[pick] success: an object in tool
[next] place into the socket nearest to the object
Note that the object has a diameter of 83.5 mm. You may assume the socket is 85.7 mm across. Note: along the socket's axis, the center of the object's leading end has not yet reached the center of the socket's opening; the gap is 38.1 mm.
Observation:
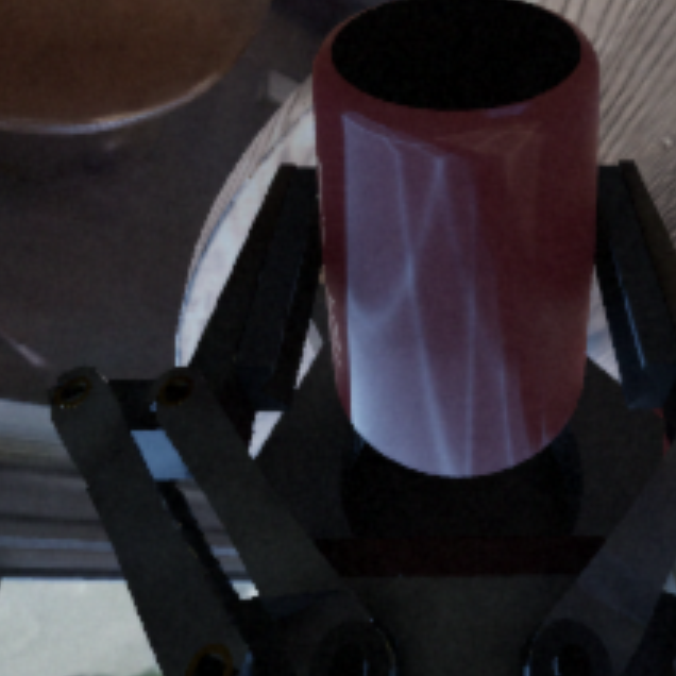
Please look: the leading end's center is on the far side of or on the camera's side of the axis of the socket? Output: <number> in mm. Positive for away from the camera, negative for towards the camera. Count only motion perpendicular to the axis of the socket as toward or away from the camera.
+19.7
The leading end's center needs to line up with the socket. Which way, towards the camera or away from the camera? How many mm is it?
19.7 mm towards
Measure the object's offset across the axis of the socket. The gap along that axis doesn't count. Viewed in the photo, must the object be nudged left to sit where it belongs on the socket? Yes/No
No
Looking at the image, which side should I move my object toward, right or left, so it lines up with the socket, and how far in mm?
Right, 4.4 mm
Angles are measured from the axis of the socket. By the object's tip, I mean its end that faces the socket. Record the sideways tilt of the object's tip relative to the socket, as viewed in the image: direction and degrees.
Right, 3°
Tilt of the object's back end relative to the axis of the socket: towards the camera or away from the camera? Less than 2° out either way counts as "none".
none
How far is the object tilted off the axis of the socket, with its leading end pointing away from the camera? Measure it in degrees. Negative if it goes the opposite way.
+1
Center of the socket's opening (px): [461, 459]
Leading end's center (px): [459, 349]
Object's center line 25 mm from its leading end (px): [458, 303]
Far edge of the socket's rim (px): [470, 355]
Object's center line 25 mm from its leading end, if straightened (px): [463, 303]
